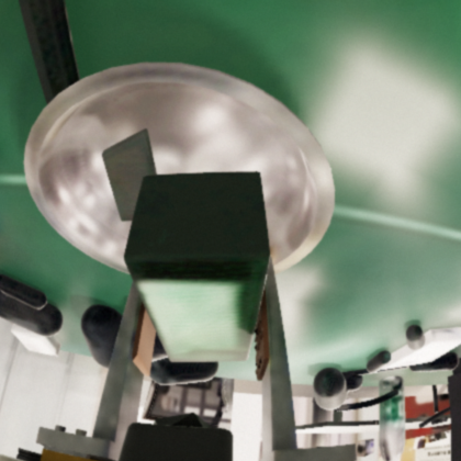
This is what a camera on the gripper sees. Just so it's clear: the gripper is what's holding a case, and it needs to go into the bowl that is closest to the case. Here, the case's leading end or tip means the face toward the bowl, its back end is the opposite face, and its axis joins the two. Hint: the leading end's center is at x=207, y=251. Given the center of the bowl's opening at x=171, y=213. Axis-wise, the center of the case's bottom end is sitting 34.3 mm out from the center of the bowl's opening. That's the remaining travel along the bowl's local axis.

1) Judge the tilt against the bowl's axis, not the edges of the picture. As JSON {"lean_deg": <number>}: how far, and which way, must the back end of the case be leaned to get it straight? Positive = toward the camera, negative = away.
{"lean_deg": -4.0}
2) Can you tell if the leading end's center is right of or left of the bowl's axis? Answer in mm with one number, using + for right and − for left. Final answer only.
23.0
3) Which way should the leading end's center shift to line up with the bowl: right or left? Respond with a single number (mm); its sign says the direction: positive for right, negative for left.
-23.0
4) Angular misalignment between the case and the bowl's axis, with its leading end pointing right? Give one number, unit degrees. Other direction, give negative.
-3.8
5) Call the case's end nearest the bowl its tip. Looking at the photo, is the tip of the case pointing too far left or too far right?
It's pointing too far left.
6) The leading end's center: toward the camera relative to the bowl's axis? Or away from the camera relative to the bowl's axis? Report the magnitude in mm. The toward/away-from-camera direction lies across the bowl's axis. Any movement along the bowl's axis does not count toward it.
toward, 17.5 mm
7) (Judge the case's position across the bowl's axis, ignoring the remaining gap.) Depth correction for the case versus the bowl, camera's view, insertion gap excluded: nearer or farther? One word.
farther
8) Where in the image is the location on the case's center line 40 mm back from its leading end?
x=203, y=325
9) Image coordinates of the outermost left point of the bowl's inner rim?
x=41, y=192
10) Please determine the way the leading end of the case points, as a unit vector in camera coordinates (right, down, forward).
[0.06, -0.82, 0.57]
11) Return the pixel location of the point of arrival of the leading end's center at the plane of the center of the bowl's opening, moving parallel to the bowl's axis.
x=214, y=201
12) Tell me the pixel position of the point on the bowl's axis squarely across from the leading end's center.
x=160, y=261
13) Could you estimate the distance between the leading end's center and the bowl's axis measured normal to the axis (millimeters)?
28.9 mm
